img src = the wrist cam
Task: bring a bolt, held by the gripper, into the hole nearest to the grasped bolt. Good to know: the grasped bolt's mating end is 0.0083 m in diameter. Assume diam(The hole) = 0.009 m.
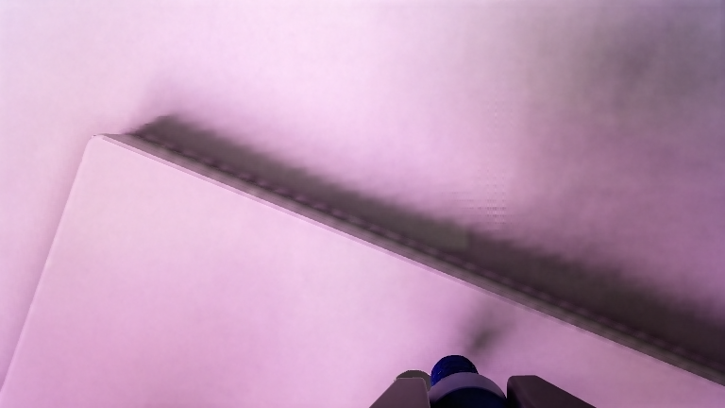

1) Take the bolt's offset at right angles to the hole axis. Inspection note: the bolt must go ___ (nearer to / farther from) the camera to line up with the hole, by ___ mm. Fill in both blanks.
Farther from, 5.6 mm
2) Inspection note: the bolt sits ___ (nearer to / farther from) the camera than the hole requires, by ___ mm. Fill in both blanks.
Nearer to, 5.6 mm
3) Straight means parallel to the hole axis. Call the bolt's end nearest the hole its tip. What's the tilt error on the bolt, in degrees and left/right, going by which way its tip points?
3° left
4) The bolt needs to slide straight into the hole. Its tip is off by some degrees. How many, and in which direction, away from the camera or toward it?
2 degrees, away from the camera.
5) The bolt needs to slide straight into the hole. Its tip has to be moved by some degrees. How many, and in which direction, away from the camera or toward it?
2 degrees, toward the camera.
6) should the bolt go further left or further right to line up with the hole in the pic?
further left
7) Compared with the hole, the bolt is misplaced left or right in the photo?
Right
